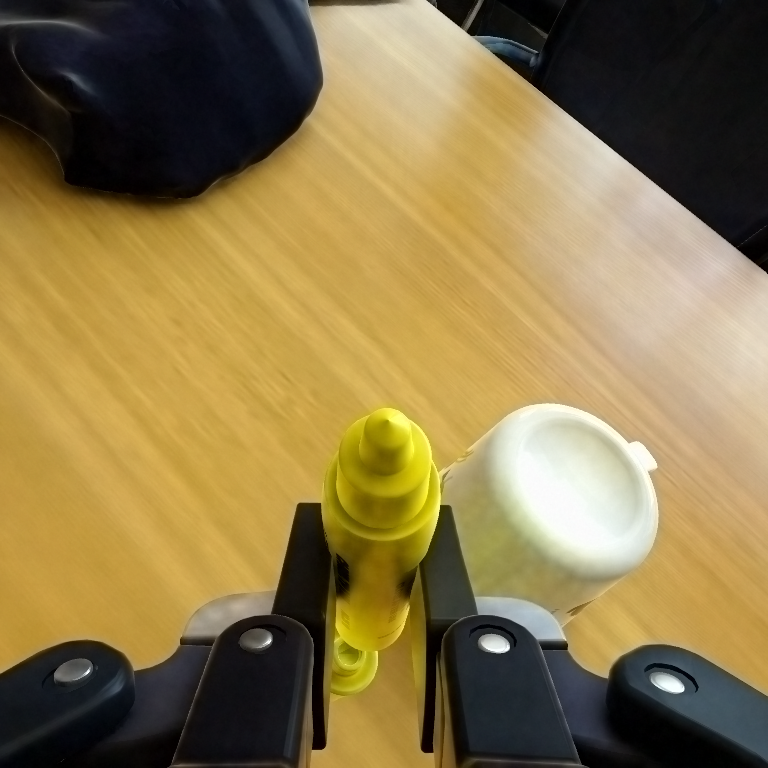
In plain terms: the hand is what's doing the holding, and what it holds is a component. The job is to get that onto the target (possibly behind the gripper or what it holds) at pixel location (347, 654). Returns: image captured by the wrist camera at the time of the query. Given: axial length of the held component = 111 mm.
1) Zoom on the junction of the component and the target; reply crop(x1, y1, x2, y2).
crop(310, 550, 440, 680)
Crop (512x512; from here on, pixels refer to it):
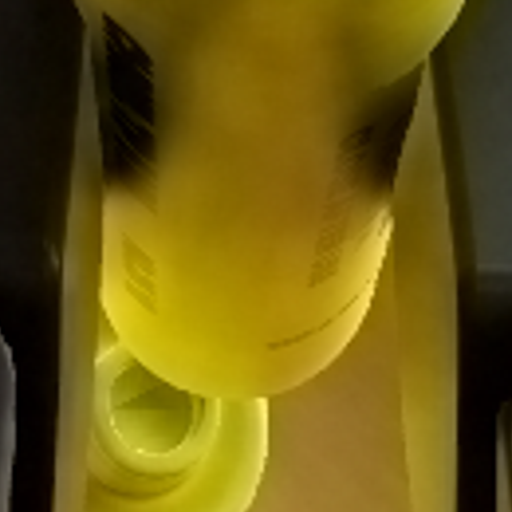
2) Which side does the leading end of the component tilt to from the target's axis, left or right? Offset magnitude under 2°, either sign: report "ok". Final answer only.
Right
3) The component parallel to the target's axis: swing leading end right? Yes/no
No
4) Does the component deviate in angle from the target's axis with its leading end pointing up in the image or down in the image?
Up
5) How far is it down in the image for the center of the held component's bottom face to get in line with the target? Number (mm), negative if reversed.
7.6
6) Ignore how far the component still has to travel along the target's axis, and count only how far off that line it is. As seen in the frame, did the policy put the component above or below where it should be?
Above
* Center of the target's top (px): (149, 409)
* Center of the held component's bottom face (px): (235, 253)
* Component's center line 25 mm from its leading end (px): (244, 167)
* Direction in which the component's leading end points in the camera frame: [-0.04, 0.50, 0.87]
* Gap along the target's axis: 10.4 mm
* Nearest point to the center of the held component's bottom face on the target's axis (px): (189, 374)
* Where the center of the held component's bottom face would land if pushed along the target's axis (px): (194, 293)
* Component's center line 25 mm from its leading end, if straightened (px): (354, 137)
